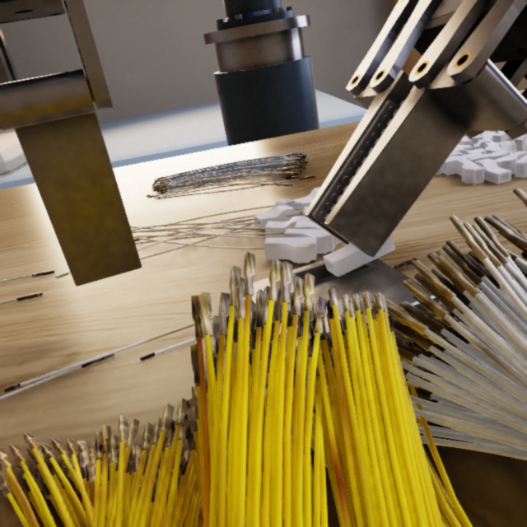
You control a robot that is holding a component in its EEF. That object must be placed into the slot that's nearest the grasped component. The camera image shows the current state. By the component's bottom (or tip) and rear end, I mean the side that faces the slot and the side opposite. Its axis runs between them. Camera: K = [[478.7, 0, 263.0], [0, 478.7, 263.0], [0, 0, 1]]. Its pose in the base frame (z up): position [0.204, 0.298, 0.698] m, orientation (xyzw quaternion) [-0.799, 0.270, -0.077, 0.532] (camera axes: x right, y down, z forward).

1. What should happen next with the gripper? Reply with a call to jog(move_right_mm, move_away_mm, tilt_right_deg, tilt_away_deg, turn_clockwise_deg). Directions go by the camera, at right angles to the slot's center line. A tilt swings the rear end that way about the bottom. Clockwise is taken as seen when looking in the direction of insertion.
jog(-13.9, -2.4, 10, -2, -2)
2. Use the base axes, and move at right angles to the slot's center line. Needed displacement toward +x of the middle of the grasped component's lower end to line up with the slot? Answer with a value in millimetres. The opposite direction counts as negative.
-12
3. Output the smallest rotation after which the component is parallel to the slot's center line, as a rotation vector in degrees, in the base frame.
[8, 7, 0]
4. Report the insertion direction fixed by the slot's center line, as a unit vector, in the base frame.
[0.00, 0.00, -1.00]
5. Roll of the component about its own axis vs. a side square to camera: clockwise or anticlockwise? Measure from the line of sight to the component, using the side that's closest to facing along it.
Anticlockwise
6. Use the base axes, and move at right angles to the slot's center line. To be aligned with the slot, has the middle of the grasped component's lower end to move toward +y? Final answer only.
Yes
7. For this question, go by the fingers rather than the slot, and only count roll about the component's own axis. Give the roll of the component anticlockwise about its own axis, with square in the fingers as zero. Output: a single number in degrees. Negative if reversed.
-1
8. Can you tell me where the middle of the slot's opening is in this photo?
(327, 272)
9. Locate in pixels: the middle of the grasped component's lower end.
(361, 260)
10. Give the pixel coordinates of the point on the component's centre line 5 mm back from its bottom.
(357, 249)
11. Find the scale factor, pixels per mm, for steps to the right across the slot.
2.5
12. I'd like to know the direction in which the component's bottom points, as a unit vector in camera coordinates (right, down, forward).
[0.33, 0.87, 0.36]
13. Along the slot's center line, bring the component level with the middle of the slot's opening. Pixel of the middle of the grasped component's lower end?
(361, 266)
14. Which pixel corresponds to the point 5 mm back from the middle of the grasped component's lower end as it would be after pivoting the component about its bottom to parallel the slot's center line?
(360, 249)
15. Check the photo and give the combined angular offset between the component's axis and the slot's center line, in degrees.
10 degrees
